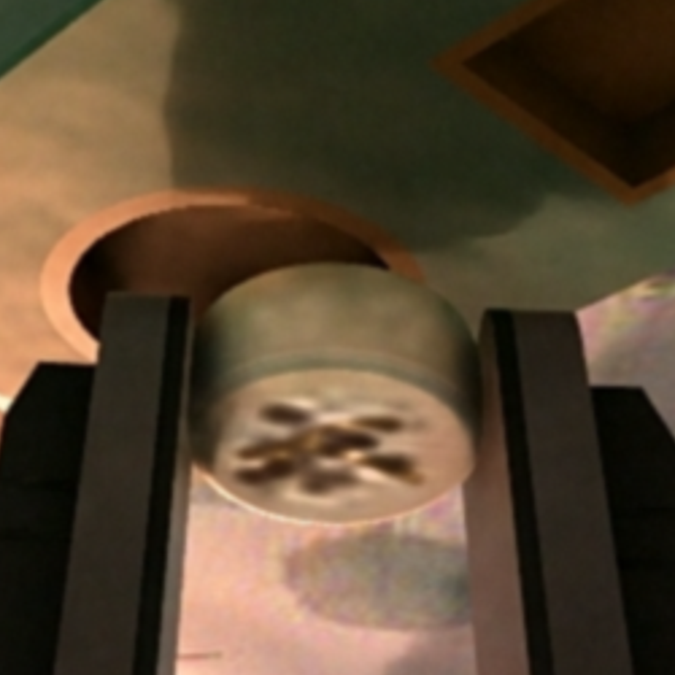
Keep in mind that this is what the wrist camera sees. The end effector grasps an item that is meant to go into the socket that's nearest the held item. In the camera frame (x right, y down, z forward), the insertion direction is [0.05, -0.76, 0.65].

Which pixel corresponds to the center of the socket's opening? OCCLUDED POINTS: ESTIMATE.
[233, 303]

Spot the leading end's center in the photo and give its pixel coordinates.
[332, 349]

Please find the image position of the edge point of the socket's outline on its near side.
[231, 204]

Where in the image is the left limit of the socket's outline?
[68, 298]

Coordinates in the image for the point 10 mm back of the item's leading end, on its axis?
[332, 449]

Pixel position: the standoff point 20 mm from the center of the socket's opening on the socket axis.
[224, 518]

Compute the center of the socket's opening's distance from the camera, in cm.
13.7 cm

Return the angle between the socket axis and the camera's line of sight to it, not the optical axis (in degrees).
57

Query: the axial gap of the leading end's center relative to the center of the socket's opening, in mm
4.8

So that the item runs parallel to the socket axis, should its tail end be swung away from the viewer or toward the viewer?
away

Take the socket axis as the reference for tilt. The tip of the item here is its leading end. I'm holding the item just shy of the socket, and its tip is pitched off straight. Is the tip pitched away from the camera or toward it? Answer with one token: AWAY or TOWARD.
AWAY

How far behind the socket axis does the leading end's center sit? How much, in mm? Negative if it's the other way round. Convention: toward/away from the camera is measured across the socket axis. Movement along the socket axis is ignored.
-0.7

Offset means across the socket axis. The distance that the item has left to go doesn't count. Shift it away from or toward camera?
Away
